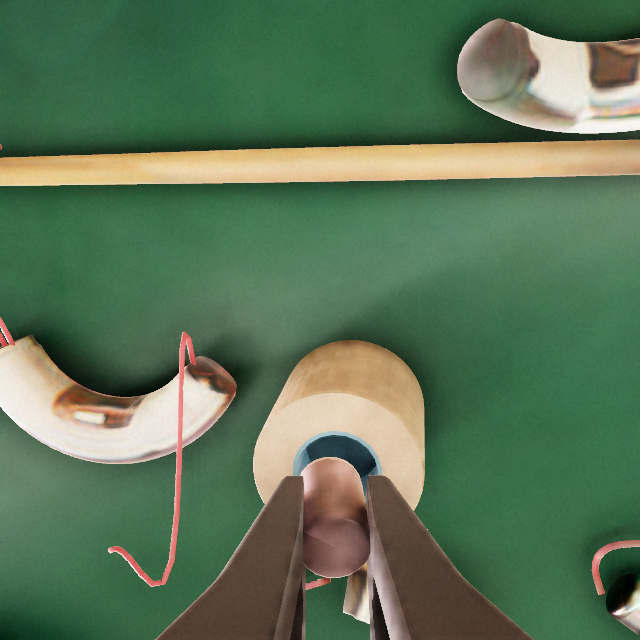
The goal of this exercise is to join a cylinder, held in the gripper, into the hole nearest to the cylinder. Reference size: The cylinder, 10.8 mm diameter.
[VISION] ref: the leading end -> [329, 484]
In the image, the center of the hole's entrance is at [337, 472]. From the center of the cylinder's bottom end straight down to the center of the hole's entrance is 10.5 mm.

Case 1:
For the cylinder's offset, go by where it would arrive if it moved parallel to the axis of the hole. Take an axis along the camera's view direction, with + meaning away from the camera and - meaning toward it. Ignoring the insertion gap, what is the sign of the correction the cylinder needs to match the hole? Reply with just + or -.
+

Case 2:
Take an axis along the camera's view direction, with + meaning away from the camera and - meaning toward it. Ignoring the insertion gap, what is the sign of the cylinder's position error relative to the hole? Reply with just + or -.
-
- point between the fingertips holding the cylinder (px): [335, 506]
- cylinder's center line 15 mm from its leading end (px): [333, 532]
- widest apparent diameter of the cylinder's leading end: 64 px
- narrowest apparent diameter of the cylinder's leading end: 57 px
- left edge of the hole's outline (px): [297, 462]
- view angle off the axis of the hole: 27°
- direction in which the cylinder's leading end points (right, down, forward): [-0.03, -0.27, 0.96]
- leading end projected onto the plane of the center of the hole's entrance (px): [336, 456]
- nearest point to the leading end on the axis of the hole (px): [330, 501]
